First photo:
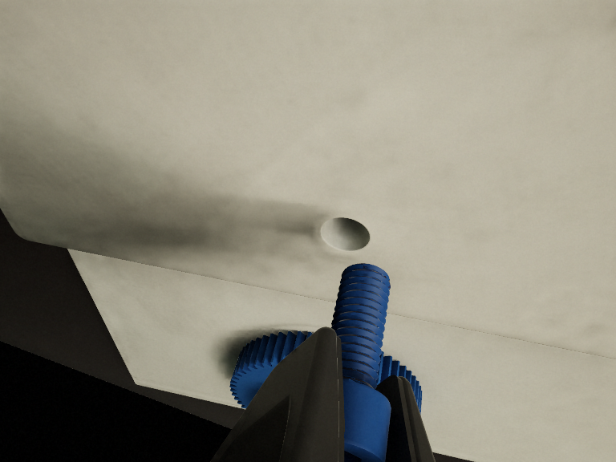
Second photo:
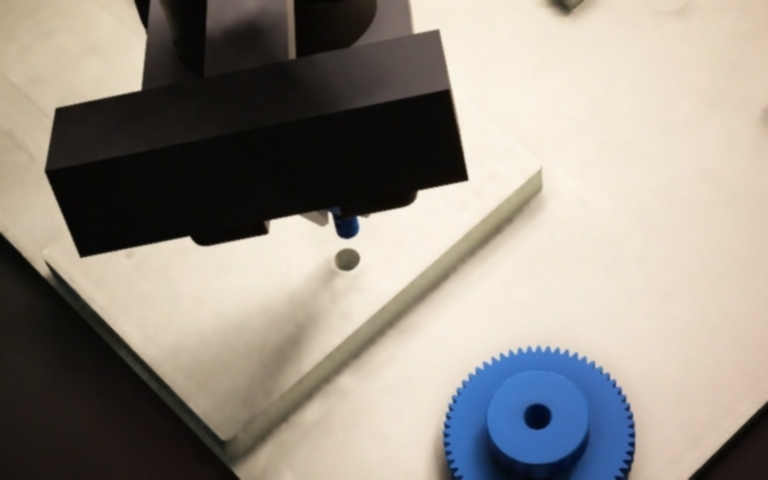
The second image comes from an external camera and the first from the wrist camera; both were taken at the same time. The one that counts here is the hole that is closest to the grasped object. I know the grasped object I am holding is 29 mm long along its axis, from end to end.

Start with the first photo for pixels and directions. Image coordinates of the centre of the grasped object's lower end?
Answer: (366, 278)
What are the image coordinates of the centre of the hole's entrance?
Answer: (344, 235)
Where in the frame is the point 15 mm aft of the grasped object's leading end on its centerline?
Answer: (351, 361)
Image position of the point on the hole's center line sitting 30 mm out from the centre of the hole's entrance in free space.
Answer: (311, 388)
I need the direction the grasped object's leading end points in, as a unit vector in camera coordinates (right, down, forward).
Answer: [0.21, -0.76, 0.62]
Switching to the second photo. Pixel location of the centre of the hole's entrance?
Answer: (346, 259)
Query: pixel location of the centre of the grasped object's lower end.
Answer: (347, 229)
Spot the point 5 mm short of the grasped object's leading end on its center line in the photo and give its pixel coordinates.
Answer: (346, 222)
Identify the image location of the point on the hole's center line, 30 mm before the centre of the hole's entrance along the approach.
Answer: (334, 214)
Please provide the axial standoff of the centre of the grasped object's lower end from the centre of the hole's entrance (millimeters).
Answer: 11
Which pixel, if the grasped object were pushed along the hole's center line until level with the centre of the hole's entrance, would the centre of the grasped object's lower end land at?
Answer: (352, 245)
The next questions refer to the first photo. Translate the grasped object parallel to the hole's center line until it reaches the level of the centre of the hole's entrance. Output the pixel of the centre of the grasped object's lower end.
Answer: (374, 229)
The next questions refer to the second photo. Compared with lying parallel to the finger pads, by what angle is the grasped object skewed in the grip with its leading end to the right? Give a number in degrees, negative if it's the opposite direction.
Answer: -4
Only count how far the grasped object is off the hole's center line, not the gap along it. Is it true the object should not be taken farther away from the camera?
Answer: Yes
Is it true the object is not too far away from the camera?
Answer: No
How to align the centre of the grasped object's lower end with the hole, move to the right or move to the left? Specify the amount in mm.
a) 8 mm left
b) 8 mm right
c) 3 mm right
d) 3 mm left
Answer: d
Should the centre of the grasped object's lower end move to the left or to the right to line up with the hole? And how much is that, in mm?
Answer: 3 mm left
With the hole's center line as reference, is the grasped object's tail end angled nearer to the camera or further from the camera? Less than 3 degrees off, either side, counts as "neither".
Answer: neither
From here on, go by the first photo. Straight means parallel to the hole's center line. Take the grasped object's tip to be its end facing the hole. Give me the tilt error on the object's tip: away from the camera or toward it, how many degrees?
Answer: Toward the camera, 2°
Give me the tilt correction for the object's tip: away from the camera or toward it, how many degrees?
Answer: Away from the camera, 2°
